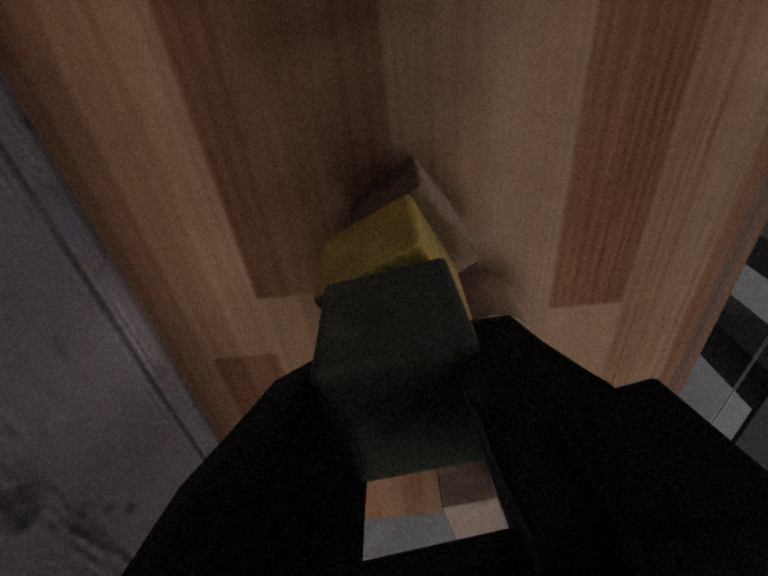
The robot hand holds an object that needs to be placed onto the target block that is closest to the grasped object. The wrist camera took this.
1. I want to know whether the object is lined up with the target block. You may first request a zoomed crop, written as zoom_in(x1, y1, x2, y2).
zoom_in(210, 180, 550, 520)
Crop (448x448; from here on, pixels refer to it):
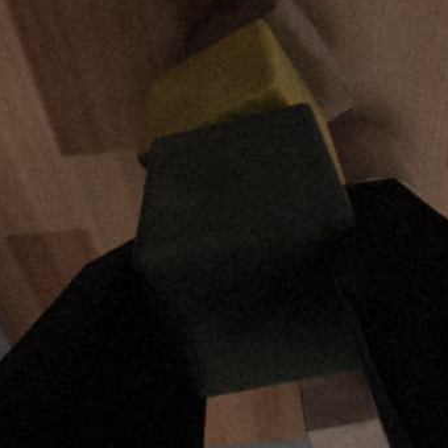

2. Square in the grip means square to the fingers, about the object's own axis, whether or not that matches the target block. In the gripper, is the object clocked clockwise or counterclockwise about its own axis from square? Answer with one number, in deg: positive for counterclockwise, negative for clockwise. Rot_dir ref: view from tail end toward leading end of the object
-6

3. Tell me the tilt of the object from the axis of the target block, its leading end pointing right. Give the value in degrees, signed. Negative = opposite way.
-1

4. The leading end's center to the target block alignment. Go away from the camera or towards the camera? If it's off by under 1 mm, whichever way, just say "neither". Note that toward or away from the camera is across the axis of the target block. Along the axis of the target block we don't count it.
neither

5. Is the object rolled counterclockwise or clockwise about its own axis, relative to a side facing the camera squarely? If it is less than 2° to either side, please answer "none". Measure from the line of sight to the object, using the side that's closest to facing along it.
counterclockwise

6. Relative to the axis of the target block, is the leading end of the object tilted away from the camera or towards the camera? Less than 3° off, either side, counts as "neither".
away

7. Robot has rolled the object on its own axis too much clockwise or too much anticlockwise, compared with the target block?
clockwise

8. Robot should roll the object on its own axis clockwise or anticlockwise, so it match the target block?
anticlockwise
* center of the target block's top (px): [245, 179]
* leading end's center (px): [247, 189]
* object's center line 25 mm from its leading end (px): [259, 300]
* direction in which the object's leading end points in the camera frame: [-0.04, -0.50, 0.86]
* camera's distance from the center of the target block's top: 9.2 cm
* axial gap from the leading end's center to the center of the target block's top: 3 mm
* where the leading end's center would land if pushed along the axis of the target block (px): [246, 179]
